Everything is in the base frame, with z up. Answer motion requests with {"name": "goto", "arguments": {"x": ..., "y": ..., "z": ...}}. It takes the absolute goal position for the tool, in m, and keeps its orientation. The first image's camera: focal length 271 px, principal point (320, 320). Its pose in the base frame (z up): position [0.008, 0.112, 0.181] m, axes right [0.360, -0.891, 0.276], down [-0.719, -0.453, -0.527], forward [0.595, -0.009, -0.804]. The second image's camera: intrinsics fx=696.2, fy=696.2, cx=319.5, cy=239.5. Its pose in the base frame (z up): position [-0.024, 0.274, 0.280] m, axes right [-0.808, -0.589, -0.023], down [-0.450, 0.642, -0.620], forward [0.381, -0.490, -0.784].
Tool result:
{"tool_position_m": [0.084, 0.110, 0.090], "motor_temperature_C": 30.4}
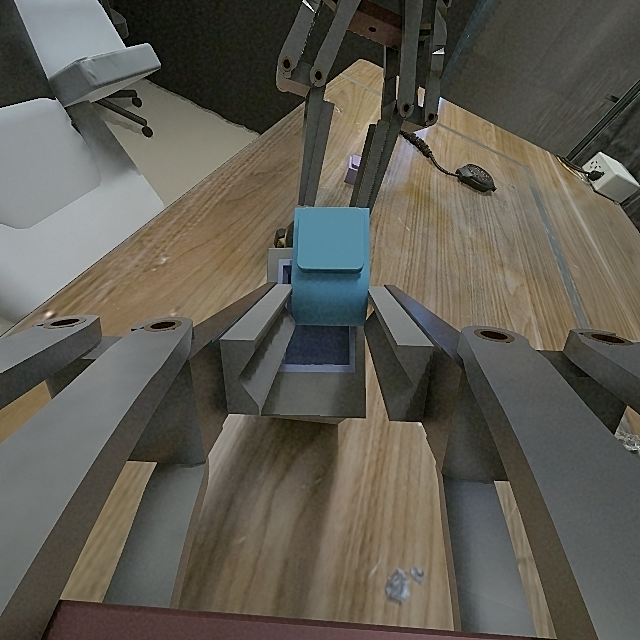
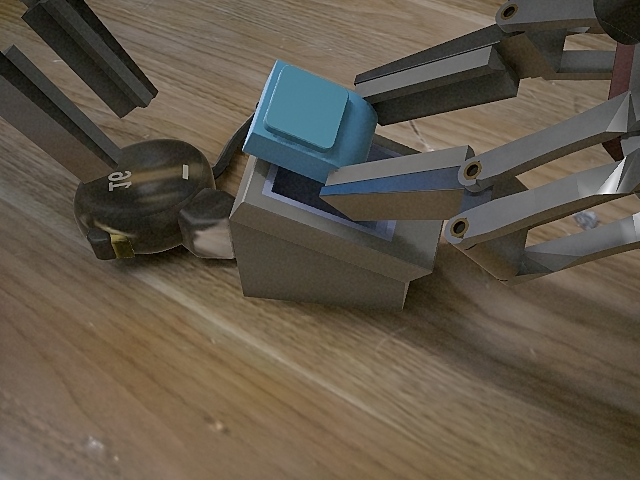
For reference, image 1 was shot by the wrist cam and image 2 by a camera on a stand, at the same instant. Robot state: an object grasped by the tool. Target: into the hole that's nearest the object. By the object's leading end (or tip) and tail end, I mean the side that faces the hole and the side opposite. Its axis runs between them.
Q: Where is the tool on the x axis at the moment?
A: 0.084
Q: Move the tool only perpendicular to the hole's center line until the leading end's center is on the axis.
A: {"name": "goto", "arguments": {"x": 0.068, "y": 0.109, "z": 0.081}}
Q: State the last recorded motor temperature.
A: 30.4 C
